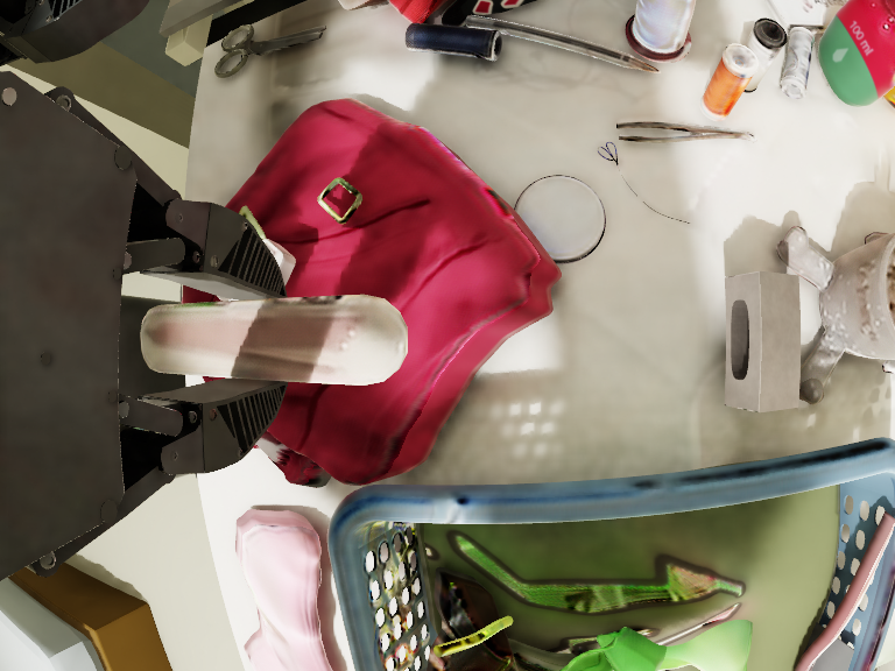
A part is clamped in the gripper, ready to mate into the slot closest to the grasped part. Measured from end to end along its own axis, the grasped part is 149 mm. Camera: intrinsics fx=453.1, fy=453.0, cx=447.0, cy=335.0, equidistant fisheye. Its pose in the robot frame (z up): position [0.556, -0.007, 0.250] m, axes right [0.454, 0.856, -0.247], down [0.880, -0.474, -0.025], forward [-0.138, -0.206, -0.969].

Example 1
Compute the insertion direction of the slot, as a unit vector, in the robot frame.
[0.44, 0.83, -0.34]
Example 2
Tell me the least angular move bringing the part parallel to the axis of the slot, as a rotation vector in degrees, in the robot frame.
[-18, 9, 1]
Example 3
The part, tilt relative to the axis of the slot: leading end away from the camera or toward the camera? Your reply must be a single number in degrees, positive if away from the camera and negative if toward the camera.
-20
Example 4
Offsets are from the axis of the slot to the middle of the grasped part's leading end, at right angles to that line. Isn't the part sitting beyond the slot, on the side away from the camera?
No
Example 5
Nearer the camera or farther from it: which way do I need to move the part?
Farther from it.
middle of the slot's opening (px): (739, 339)
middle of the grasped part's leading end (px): (406, 340)
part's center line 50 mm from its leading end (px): (290, 339)
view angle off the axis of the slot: 48 degrees
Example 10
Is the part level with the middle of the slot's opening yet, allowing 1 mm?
no
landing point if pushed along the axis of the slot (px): (743, 338)
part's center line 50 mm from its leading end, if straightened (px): (271, 340)
